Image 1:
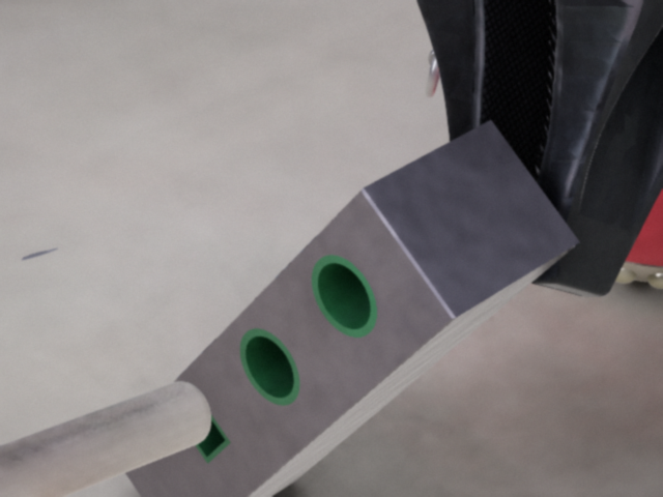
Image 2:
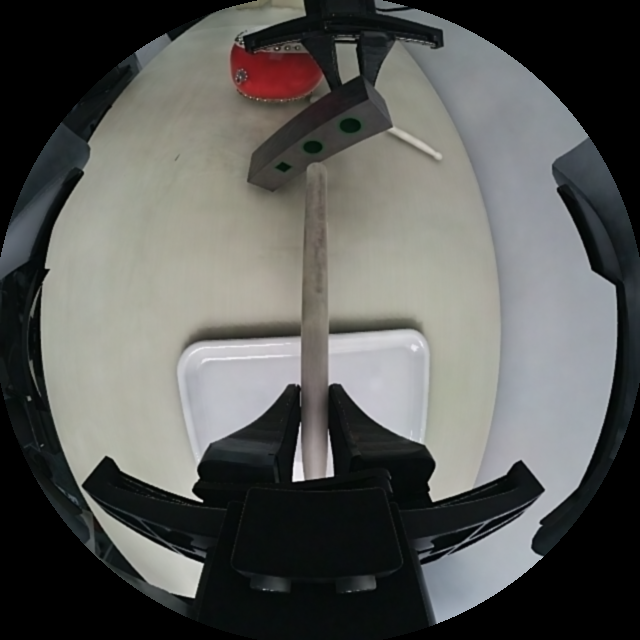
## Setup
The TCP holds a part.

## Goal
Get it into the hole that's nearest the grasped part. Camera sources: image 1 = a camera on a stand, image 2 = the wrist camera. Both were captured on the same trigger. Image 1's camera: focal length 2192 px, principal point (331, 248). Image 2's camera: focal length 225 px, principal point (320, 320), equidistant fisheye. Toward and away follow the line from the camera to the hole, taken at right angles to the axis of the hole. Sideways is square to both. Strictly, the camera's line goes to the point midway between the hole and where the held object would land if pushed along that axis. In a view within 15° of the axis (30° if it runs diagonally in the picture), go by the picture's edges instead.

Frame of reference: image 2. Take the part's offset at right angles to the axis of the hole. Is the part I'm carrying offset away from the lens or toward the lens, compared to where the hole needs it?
It's offset toward the lens.
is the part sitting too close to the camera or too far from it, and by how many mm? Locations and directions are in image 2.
too close to the camera, 2.6 mm
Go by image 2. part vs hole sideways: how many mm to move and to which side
3.0 mm, left
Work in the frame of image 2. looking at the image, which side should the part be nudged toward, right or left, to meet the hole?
left
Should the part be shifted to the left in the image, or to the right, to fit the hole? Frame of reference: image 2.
It should be shifted to the left.
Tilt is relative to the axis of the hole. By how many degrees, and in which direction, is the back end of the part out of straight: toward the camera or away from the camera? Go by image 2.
9°, toward the camera
